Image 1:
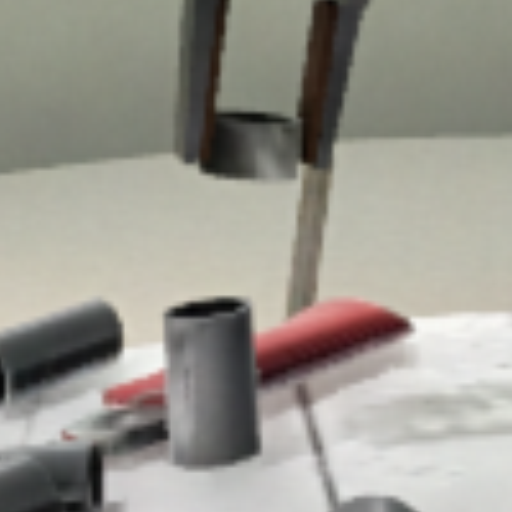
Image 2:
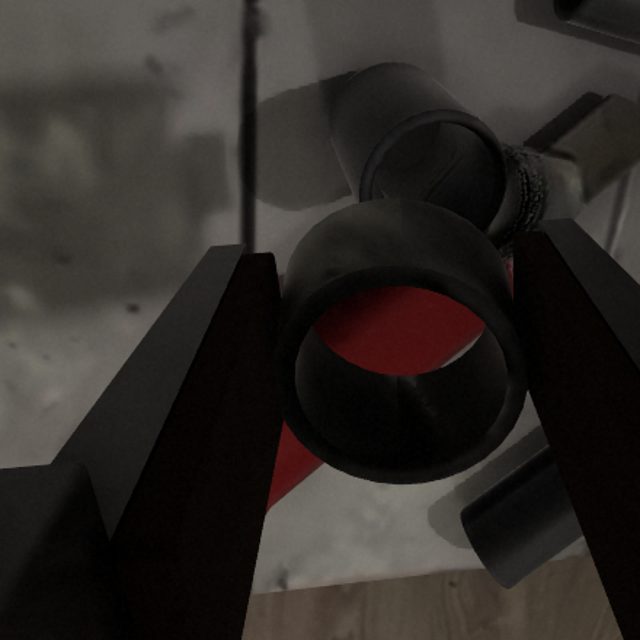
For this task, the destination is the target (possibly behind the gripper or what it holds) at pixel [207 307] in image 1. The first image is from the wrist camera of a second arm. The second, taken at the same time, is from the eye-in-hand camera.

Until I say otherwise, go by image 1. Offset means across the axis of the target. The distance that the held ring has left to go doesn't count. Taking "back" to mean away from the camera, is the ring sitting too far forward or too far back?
too far back
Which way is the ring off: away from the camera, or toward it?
away
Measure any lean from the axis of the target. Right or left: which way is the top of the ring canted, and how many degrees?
Right, 10.1 degrees
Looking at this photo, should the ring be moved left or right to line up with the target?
It should be moved left.
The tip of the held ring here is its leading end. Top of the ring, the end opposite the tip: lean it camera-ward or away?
Camera-ward
